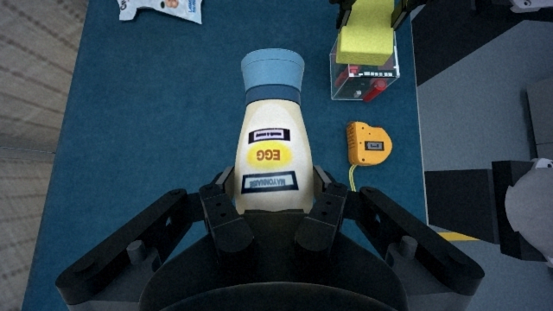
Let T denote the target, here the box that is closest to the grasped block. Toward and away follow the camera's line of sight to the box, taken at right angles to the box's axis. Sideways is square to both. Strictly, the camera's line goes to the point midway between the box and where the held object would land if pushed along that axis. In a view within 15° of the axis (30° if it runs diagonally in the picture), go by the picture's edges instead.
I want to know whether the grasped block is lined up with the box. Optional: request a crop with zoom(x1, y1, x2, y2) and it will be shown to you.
zoom(290, 0, 440, 150)
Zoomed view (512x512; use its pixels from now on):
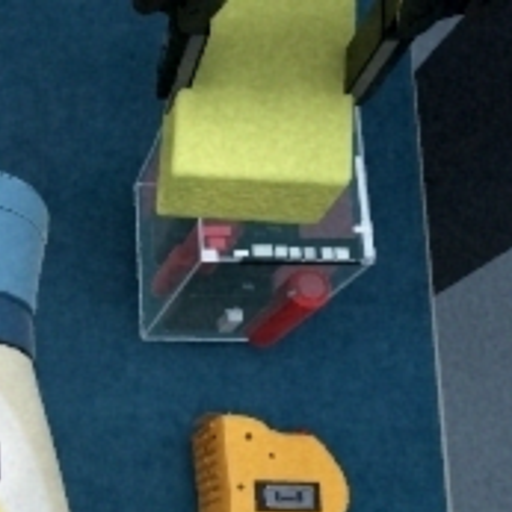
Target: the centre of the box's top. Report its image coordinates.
(281, 162)
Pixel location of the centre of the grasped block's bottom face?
(239, 128)
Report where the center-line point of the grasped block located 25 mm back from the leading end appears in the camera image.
(265, 76)
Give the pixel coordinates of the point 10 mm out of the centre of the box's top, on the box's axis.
(294, 144)
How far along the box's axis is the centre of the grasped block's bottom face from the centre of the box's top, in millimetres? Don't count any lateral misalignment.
4.4 mm
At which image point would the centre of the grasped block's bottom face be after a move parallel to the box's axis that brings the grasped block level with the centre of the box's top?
(234, 136)
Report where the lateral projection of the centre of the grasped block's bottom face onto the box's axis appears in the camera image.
(286, 154)
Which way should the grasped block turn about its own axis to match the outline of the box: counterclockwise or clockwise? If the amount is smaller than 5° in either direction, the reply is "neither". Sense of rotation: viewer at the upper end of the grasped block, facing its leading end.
Counterclockwise
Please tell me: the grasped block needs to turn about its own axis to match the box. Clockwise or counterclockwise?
Counterclockwise
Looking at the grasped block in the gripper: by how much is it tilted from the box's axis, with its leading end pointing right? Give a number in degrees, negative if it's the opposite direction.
6
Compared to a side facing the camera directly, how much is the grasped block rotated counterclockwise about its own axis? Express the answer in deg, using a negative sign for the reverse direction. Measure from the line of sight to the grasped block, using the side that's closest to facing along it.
19
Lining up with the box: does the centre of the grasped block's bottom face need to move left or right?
Right
